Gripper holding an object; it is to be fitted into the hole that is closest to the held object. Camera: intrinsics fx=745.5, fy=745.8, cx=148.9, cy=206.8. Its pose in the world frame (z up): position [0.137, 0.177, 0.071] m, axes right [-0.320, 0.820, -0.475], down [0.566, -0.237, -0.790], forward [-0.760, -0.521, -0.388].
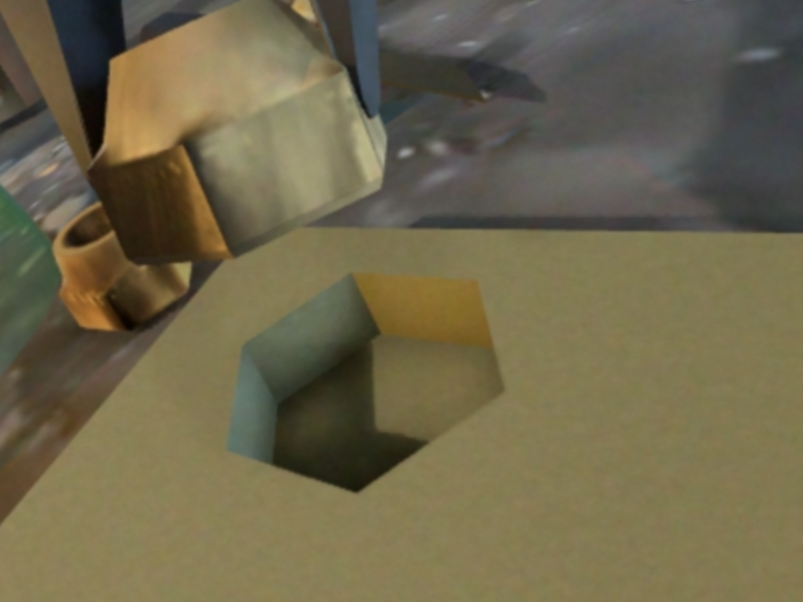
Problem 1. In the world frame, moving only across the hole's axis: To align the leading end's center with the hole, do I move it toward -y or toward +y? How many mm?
-y, 0.4 mm
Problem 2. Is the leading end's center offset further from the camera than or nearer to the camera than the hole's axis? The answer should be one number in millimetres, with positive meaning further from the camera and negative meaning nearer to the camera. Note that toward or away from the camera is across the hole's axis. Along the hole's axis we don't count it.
-2.4
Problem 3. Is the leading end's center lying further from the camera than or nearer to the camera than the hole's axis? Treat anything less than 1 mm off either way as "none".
nearer
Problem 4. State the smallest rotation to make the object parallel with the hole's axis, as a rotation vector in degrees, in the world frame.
[-1, 14, 0]
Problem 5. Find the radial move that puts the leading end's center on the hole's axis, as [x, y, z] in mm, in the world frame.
[-2.4, -0.4, 0.0]
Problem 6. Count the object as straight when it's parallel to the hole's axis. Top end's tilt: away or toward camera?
away
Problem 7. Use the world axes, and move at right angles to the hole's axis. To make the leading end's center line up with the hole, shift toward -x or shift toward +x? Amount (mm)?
-x, 2.4 mm
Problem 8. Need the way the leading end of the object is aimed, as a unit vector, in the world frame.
[0.25, 0.02, -0.97]
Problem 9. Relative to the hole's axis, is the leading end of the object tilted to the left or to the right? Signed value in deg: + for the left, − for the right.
5
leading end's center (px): (263, 206)
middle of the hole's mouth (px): (353, 364)
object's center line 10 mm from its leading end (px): (223, 109)
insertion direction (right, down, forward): [0.48, 0.79, 0.39]
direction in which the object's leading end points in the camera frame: [0.40, 0.90, 0.18]
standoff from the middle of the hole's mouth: 23.6 mm
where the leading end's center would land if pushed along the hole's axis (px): (354, 379)
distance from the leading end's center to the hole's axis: 2.5 mm
